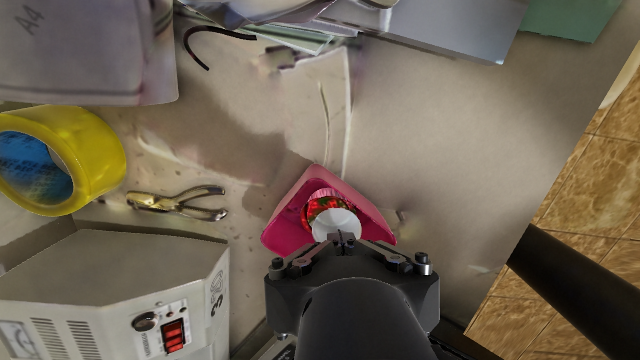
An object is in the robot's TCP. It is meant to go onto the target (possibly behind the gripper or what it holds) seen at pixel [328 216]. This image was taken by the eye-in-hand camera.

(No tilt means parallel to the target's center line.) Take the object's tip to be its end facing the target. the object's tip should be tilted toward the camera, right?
yes
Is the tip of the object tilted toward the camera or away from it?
away
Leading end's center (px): x=336, y=230
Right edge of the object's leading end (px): x=361, y=227
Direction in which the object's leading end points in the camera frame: [0.02, -0.25, 0.97]
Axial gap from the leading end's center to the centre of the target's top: 30 mm
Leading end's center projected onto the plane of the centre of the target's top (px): x=334, y=215
